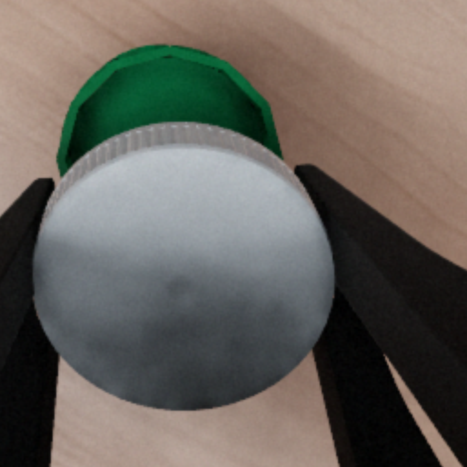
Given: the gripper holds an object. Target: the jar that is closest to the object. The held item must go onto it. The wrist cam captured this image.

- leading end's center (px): [177, 254]
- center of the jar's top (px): [168, 160]
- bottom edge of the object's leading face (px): [174, 371]
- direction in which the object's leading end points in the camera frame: [0.06, -0.31, 0.95]
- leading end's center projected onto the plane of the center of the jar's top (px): [174, 240]

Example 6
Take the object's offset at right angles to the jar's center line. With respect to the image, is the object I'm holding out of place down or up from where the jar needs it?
down

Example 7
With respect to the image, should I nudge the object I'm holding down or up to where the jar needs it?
up

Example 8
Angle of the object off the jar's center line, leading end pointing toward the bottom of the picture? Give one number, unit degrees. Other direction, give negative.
-13

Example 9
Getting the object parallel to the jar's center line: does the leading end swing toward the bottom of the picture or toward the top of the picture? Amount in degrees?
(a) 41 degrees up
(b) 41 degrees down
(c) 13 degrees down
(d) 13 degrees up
c

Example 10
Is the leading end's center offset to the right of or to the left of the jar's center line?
right

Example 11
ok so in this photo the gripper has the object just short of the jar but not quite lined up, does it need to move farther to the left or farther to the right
farther to the left
